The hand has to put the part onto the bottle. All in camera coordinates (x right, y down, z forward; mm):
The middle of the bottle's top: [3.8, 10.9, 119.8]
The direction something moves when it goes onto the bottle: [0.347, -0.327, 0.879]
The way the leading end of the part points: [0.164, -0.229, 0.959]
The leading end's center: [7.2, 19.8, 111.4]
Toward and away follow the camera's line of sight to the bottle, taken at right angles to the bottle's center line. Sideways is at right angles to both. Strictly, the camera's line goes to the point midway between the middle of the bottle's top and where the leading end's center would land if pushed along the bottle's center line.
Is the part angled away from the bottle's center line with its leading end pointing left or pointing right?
Left
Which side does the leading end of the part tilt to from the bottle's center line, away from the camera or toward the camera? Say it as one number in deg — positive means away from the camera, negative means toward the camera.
11
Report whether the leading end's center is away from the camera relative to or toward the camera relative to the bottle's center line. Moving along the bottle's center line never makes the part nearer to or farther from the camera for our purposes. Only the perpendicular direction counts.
Away
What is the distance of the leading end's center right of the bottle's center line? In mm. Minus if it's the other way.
9
